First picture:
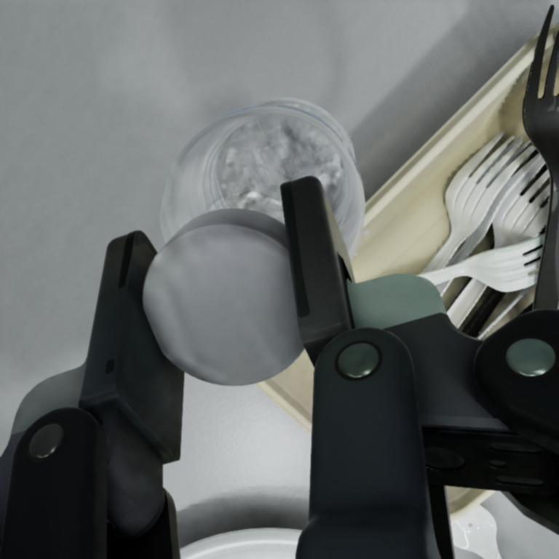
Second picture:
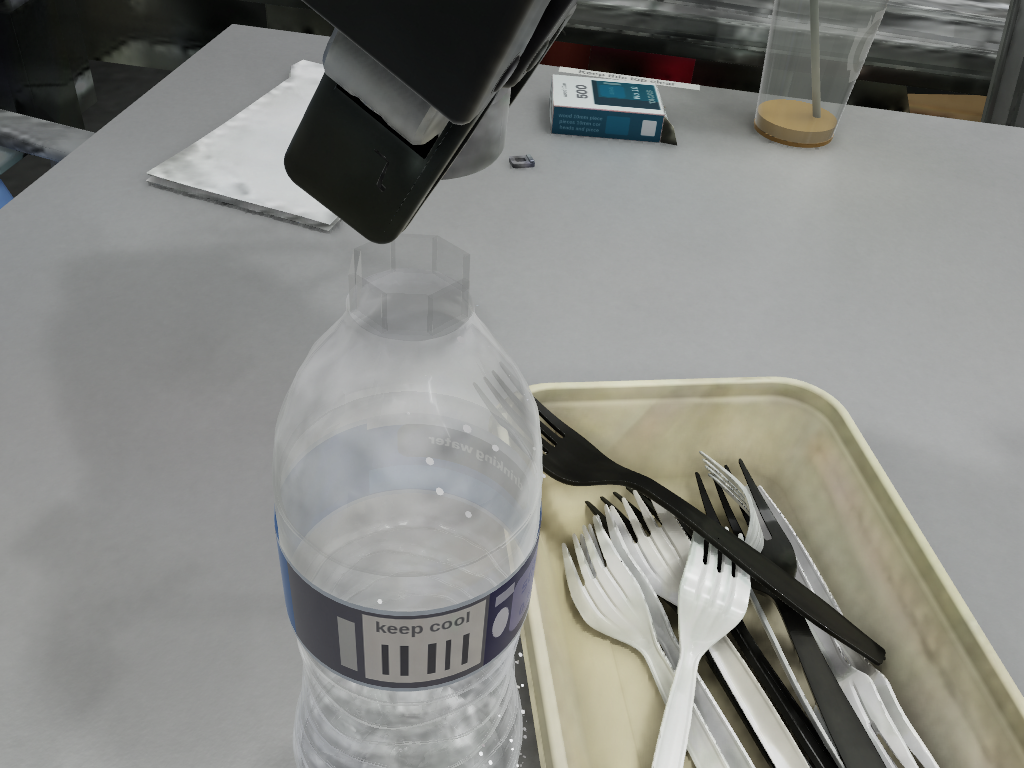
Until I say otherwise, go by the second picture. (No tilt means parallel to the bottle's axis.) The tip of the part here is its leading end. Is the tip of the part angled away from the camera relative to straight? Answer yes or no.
yes
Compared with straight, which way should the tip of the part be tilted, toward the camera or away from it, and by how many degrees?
Toward the camera, 3°
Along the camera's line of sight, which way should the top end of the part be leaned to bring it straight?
Away from the camera
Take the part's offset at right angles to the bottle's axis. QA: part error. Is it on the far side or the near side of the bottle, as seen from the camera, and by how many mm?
Far side, 1 mm
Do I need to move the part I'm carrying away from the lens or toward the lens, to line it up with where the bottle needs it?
I need to move it toward the lens.
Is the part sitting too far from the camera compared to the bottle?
Yes
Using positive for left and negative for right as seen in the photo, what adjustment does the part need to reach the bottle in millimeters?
+2 mm
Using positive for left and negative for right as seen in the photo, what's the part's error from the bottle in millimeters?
-2 mm
